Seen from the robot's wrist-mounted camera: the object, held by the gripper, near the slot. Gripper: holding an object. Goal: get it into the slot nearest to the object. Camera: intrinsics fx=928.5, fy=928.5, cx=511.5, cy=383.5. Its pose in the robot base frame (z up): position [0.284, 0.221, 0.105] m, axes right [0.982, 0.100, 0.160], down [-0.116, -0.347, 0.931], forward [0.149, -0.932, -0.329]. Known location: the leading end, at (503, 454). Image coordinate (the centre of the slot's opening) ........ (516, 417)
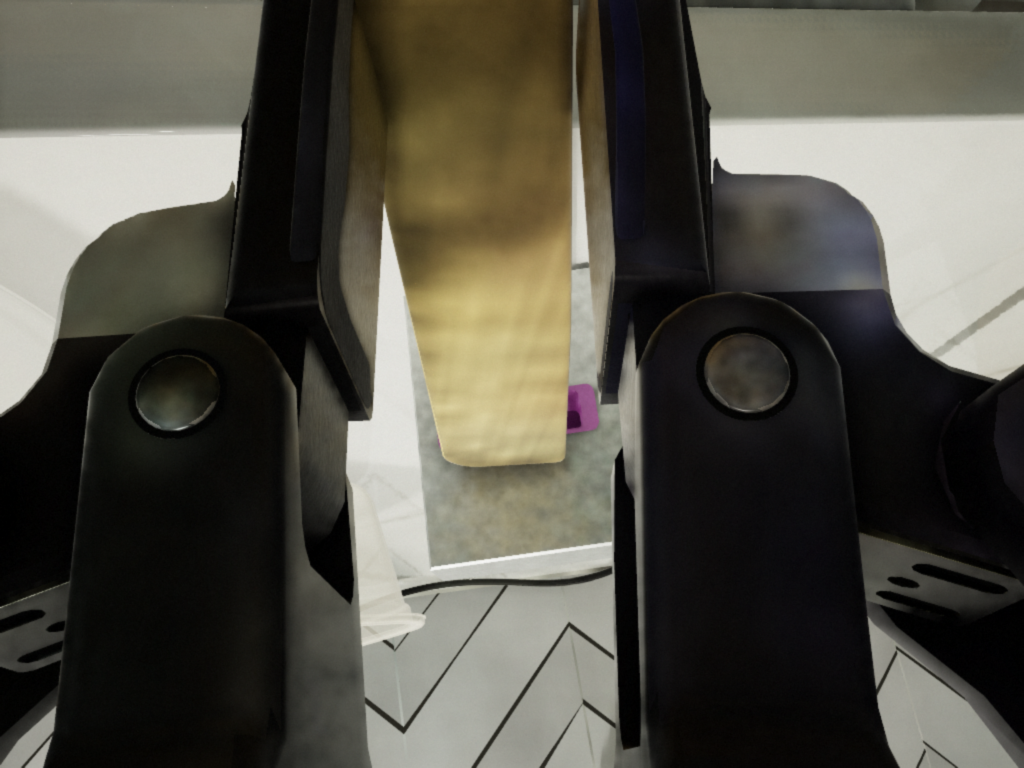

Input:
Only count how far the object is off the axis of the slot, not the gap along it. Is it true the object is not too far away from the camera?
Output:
Yes
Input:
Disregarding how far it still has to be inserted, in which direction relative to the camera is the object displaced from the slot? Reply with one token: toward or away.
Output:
toward
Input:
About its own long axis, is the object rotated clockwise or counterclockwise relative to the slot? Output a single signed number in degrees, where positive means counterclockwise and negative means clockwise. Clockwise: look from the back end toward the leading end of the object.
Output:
-5
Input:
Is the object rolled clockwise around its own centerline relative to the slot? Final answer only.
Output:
yes
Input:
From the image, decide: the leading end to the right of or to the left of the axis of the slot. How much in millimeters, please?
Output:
5.8 mm left
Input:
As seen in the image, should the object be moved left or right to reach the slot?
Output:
Right
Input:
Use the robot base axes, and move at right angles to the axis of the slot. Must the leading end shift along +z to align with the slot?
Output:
no
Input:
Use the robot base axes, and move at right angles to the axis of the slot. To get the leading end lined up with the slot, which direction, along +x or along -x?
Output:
+x
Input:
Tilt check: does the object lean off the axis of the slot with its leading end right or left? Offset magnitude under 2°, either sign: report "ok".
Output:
left
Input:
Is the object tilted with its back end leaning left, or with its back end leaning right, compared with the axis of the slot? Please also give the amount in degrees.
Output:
5° right
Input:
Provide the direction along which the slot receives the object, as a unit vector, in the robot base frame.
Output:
[0.18, -0.98, 0.00]
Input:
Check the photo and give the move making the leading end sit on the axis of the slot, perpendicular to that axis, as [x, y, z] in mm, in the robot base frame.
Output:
[4.5, 0.9, -8.8]
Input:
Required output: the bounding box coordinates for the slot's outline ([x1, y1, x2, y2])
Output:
[449, 389, 583, 445]
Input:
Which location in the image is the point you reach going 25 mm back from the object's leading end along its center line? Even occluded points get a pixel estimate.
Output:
(502, 424)
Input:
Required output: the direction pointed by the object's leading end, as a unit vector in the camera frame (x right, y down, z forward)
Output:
[0.00, 0.33, 0.94]
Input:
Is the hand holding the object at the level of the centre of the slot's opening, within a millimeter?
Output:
yes
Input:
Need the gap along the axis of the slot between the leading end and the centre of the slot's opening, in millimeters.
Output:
0.8
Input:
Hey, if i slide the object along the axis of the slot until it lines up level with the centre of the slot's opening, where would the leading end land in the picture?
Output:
(503, 455)
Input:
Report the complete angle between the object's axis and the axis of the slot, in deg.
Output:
5
